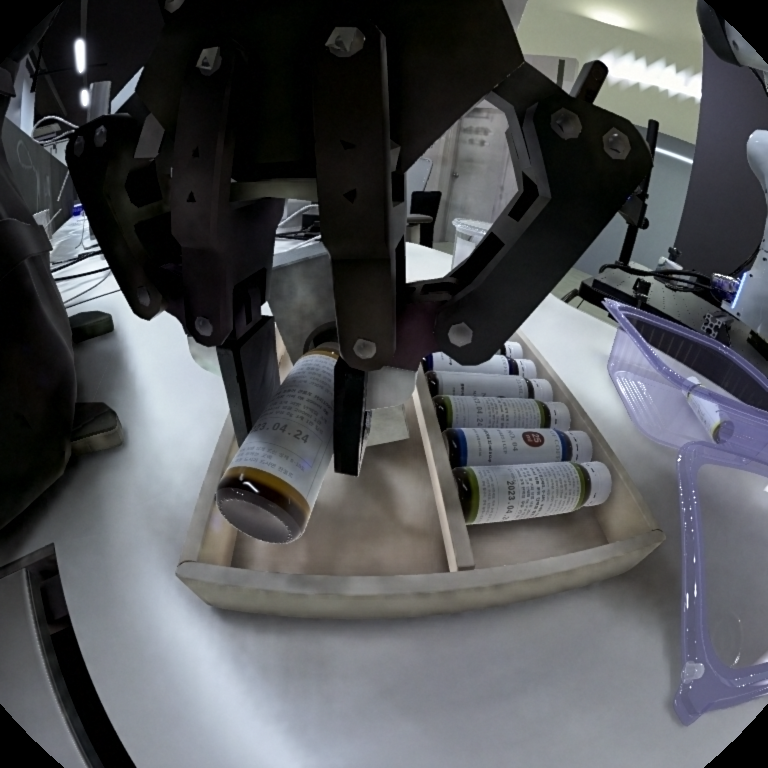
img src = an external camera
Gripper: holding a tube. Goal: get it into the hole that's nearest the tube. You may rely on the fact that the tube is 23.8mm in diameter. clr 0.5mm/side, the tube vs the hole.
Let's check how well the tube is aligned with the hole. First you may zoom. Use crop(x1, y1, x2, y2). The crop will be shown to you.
crop(150, 260, 480, 590)
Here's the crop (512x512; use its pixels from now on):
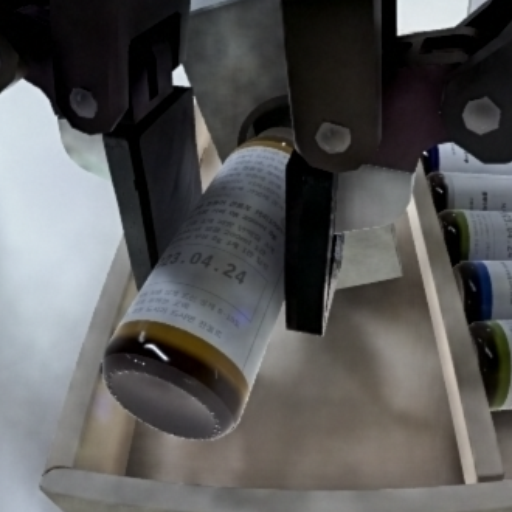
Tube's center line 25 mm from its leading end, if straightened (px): [278, 221]
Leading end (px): [285, 159]
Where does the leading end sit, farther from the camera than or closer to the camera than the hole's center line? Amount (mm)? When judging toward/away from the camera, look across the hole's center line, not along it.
2.3 mm farther
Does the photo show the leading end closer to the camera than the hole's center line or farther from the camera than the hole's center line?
Farther
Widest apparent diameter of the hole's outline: 100 px
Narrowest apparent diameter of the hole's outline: 87 px
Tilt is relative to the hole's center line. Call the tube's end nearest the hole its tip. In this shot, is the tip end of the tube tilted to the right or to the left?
It's tilted to the right.
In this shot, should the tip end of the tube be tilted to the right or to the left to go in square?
It should be tilted to the left.
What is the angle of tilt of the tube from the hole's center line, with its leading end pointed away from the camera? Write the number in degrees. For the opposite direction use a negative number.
-3.0
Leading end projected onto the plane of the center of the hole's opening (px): [286, 154]
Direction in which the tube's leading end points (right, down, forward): [0.17, -0.57, 0.80]
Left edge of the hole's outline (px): [245, 142]
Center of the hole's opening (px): [295, 147]
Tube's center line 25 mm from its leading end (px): [252, 222]
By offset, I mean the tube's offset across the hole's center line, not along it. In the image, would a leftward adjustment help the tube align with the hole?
No
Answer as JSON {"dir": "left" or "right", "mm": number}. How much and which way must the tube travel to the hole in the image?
{"dir": "right", "mm": 2.1}
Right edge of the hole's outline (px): [345, 153]
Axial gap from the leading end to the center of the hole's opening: 2.1 mm
